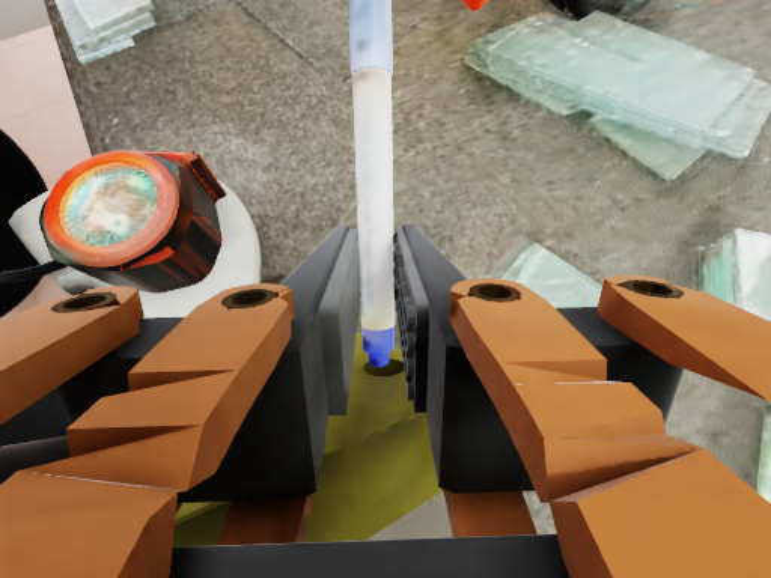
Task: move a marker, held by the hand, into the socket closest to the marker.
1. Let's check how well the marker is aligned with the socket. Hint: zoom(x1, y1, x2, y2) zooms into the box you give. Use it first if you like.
zoom(290, 270, 450, 430)
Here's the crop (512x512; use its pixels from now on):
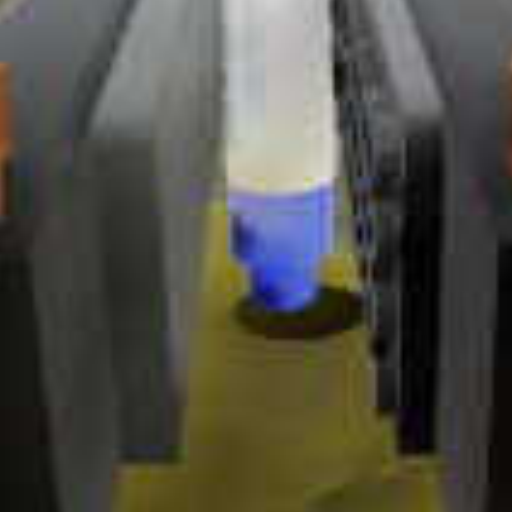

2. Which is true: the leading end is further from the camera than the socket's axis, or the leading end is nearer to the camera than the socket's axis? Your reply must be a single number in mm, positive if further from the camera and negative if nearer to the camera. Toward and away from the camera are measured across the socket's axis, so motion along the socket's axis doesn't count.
0.1

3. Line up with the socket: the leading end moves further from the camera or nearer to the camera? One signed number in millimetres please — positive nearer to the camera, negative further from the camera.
0.1

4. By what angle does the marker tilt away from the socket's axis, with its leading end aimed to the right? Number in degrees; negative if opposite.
0
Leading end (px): [283, 296]
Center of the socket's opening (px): [299, 309]
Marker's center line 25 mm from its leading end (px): [277, 65]
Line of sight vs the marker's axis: 66 degrees
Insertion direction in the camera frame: [0.02, 0.98, 0.21]
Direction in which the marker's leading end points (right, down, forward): [0.02, 0.98, 0.20]
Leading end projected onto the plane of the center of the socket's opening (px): [283, 310]
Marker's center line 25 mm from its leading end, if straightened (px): [276, 65]
